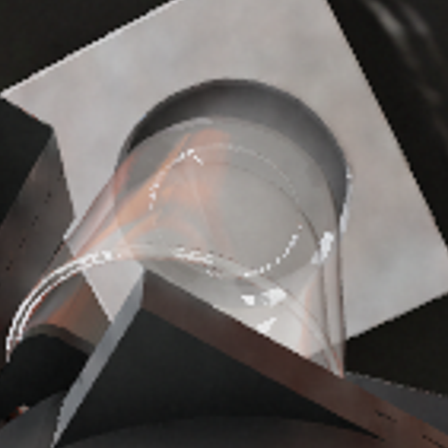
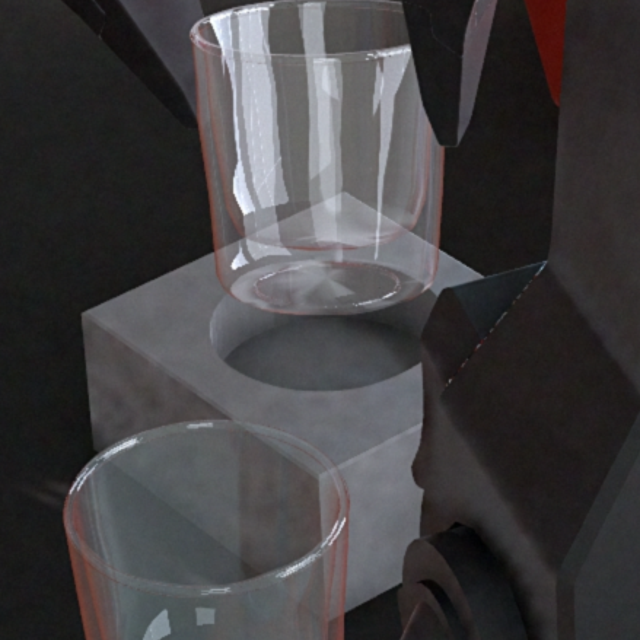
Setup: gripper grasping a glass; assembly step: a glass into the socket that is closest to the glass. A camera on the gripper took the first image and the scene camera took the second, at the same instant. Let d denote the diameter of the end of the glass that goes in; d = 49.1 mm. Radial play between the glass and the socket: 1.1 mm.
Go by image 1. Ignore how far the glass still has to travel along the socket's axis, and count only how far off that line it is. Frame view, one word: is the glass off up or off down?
down

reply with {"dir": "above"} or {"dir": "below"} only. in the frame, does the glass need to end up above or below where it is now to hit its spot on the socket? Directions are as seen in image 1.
{"dir": "above"}

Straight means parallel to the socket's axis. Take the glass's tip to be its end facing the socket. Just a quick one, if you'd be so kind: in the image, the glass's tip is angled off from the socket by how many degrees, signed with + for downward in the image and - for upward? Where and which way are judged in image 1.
-16°

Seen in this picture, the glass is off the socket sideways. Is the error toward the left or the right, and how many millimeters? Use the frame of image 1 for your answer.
Toward the left, 0.6 mm

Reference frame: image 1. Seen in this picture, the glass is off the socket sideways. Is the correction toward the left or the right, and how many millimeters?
Toward the right, 0.6 mm

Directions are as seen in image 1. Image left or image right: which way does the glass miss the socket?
Image left

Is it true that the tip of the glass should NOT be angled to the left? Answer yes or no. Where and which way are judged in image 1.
no
